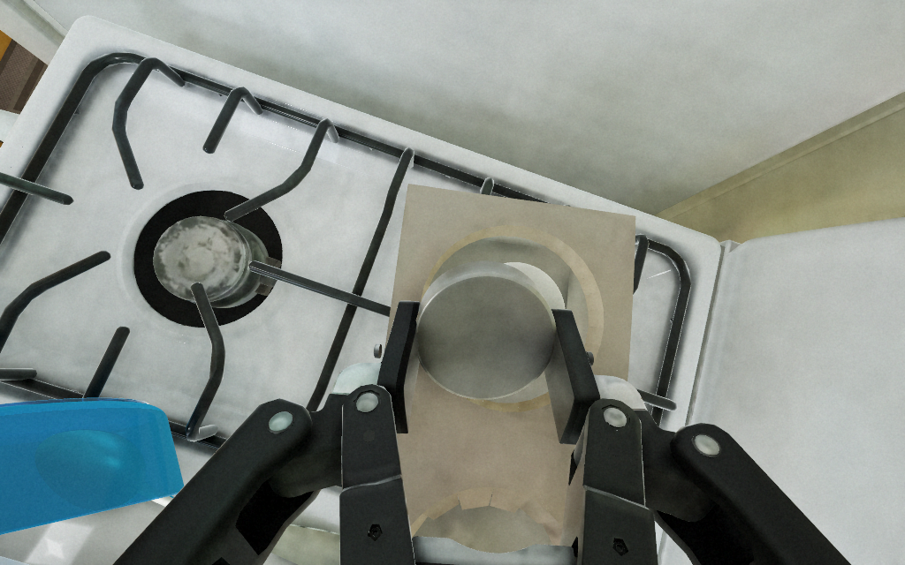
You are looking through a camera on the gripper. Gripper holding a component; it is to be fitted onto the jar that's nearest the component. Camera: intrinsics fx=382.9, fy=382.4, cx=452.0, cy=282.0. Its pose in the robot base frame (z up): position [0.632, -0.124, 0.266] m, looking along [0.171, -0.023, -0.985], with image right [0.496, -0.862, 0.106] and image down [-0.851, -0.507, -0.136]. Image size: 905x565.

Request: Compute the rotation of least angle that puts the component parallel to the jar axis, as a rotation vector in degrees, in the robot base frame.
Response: [-8, 27, 0]
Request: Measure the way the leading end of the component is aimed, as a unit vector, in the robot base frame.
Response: [0.45, 0.13, -0.89]
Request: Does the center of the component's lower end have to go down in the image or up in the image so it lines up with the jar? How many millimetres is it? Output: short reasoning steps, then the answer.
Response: Leading end at (482, 322), jar at (517, 311)
Gap along the axis ≈ 14.5 mm
Pushed straight on, it lands at (475, 324)
Its miss has a component of 12.5 px down in the image
Scale that way ≈ 2.61 px/mm
Offset = 12.5 / 2.61 = 4.8 mm
So: 4.8 mm up
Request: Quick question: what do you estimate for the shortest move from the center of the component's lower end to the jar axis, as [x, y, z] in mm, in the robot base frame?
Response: [12.4, -11.9, 0.0]
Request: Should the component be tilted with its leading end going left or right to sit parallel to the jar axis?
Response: left
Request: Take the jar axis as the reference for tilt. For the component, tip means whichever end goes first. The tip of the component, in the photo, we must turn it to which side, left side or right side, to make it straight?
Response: left
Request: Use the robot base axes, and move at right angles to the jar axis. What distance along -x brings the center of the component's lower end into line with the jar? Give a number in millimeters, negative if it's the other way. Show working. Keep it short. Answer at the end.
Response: Move right ≈ 16.5 mm, along [0.50, -0.87, 0.00]
Move down in the image ≈ -4.8 mm, along [-0.87, -0.50, 0.00]
x: 16.5 × 0.5 + -4.8 × -0.87 = 12.4 mm
So: -12.4
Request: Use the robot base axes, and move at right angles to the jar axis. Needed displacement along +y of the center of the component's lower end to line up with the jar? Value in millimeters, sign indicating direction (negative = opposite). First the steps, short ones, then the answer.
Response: Move right ≈ 16.5 mm, along [0.50, -0.87, 0.00]
Move down in the image ≈ -4.8 mm, along [-0.87, -0.50, 0.00]
y: 16.5 × -0.87 + -4.8 × -0.5 = -12.0 mm
So: -12.0
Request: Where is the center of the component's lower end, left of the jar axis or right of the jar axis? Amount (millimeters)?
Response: 16.5 mm left
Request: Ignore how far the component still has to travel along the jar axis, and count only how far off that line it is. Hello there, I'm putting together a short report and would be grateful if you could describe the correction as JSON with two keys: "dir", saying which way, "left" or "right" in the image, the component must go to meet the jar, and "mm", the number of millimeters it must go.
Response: {"dir": "right", "mm": 16.5}
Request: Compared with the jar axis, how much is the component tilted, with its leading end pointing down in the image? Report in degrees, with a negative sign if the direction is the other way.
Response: -27
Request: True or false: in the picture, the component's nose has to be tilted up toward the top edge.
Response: False
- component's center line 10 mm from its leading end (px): (484, 336)
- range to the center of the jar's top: 15.1 cm
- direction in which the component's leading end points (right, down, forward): [0.01, -0.33, 0.95]
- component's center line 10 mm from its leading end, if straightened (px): (488, 321)
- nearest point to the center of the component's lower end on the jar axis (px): (528, 309)
